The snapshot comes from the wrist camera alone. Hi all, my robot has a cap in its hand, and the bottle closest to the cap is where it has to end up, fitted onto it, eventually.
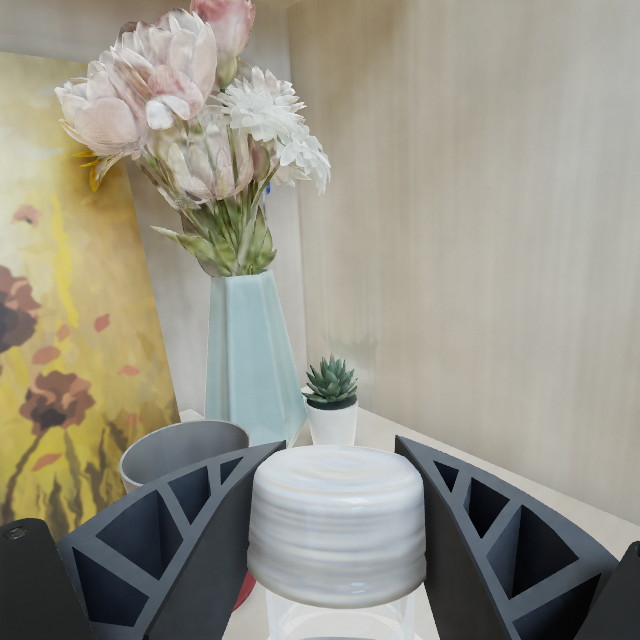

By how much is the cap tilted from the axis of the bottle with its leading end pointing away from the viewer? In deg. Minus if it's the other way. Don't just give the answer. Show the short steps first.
If it were straight, the cap would be seen about 48° from end-on
It's seen about 64° from end-on
Its back end leans 64 - 48 = 16° away from the viewer, so its leading end points toward the viewer
Answer: -16
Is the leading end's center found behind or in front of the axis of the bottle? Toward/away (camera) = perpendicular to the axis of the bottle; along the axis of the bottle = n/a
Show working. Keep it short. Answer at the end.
Leading end at [336, 556], bottle at [339, 591]
Gap along the axis ≈ 11.8 mm
Pushed straight on, it lands at [339, 598]
Its miss has a component of 6.9 px toward the viewer
Scale that way ≈ 3.58 px/mm
Offset = 6.9 / 3.58 = 1.9 mm
Answer: in front
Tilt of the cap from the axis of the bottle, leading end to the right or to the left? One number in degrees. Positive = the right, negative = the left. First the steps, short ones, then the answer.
Leading end at [336, 556]
20 mm back along its center line: [338, 467]
If it were straight, that would be at [333, 478]
The difference has a component of 6.1 px to the right
At about 4.5 px/mm, that's 6.1 / 4.5 = 1.4 mm
Its back end leans asin(1.4 / 20) = 4° that way, so its leading end points to the left
Answer: -4
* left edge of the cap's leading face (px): [246, 553]
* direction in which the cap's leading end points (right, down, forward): [-0.02, 1.00, -0.03]
